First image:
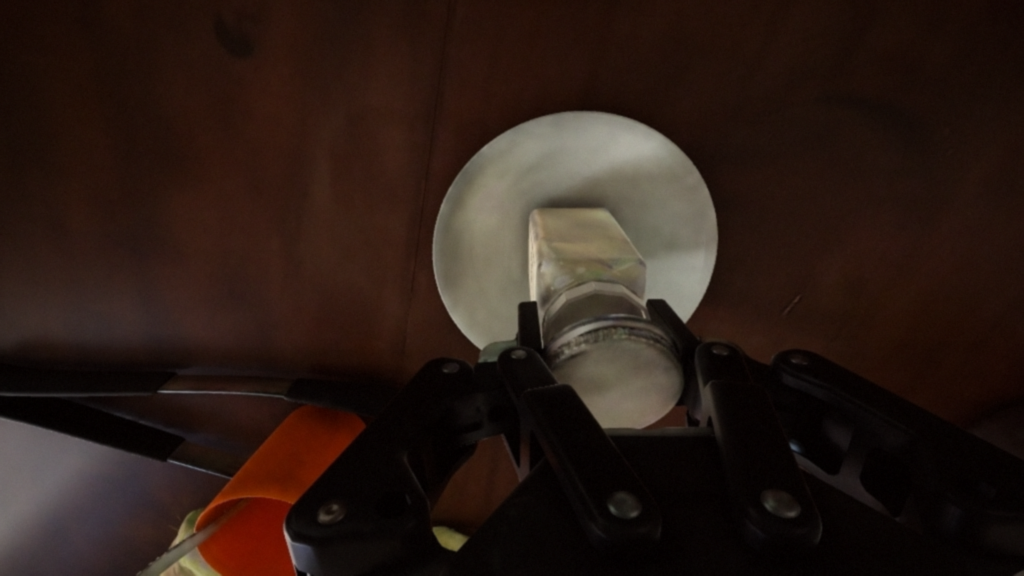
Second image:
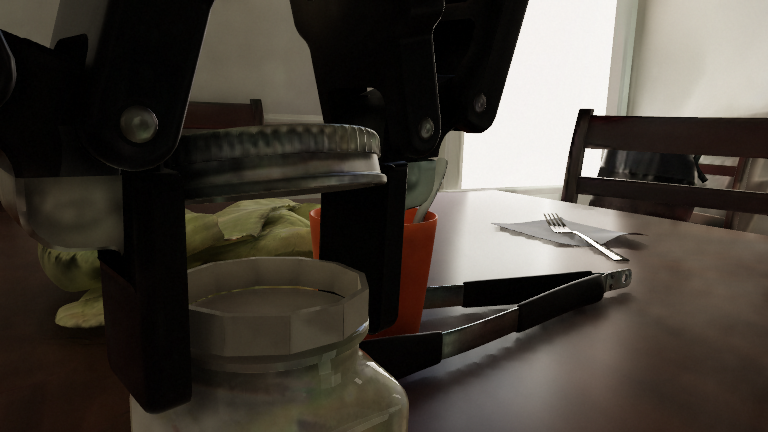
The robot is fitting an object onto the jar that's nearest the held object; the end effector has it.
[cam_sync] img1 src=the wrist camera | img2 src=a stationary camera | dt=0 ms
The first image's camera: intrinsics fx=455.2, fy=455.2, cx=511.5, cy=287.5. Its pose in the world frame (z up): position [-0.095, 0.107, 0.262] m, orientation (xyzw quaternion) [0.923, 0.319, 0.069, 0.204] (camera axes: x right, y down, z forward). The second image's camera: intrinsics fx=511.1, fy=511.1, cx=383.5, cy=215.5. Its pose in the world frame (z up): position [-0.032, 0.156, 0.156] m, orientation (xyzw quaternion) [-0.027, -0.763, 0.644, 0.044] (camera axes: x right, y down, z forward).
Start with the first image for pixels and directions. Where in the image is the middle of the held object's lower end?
(606, 367)
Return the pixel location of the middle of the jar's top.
(598, 339)
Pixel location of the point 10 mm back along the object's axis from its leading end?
(612, 392)
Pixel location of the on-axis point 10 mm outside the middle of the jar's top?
(603, 355)
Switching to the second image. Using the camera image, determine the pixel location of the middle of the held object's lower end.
(269, 196)
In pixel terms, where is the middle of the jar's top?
(269, 280)
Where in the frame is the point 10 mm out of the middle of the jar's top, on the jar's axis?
(269, 229)
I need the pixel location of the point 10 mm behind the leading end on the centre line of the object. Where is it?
(263, 143)
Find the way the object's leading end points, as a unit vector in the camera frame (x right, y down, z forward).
[0.09, 1.00, 0.03]
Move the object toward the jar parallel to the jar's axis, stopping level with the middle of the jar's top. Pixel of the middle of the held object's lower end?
(269, 280)
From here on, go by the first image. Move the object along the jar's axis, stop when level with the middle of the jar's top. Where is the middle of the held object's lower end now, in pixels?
(597, 340)
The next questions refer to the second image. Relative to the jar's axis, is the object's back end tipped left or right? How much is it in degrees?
Left, 5°
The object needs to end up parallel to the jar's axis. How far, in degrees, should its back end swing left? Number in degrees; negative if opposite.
-5
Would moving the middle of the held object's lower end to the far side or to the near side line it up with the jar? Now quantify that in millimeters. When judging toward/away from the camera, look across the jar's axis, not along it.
0 mm
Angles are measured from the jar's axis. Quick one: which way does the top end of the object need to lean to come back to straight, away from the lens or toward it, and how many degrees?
Toward the lens, 9°
